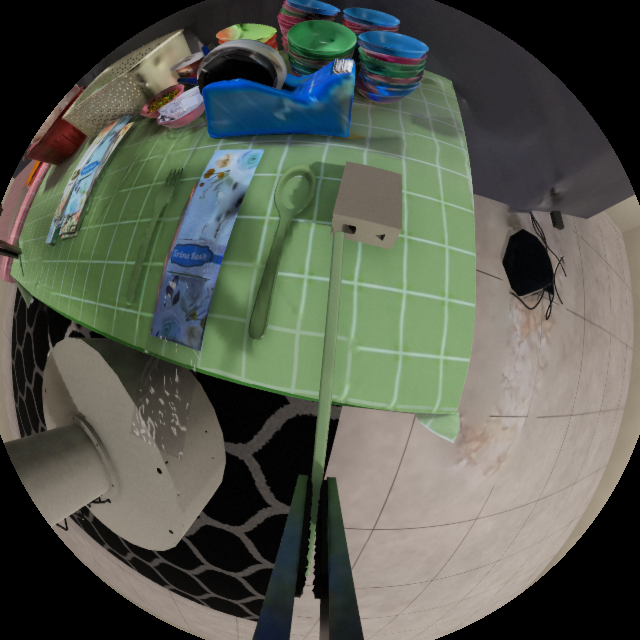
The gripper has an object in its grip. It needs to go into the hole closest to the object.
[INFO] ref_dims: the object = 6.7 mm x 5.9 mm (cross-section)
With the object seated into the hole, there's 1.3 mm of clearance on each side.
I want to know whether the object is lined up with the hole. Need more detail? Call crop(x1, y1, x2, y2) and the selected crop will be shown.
crop(300, 190, 400, 290)
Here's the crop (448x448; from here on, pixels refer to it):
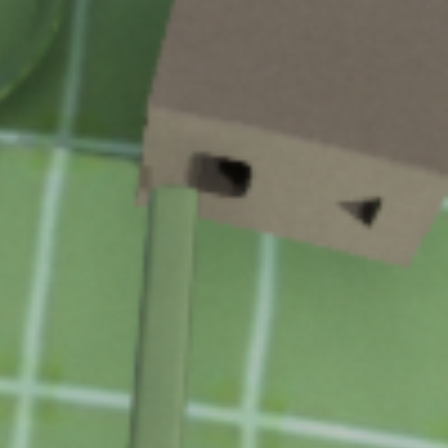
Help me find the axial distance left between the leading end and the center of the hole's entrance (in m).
0.0082 m
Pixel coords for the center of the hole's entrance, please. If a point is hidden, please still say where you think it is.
(217,176)
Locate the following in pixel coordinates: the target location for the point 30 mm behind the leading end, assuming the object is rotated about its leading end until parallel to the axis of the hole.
(133,383)
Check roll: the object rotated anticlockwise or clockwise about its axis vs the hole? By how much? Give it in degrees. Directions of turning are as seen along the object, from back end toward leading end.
Can't tell exactly from this view: probably between 18 degrees clockwise and 18 degrees anticlockwise. I'd look again from closer, or from another side.
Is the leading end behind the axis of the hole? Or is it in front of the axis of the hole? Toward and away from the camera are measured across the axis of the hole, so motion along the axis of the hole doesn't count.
In front
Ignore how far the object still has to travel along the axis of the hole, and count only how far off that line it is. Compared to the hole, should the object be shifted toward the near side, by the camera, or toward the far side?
Toward the far side, 3.5 mm.
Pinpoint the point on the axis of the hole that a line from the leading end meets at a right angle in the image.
(209,219)
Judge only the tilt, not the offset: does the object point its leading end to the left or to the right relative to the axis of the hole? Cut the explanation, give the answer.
Left
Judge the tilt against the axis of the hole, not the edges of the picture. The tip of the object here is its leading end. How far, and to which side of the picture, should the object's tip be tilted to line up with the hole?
6° to the right
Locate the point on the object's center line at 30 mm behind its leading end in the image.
(161,378)
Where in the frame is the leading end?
(174,196)
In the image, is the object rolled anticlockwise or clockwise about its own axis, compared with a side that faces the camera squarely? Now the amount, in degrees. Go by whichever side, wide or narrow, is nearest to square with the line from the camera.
Unclear from this view: somewhere between 7 degrees clockwise and 29 degrees anticlockwise. A closer look or another angle would help.
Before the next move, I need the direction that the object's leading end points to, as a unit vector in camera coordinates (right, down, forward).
[0.10, -0.93, 0.36]
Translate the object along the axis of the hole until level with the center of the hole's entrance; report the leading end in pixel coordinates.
(184,153)
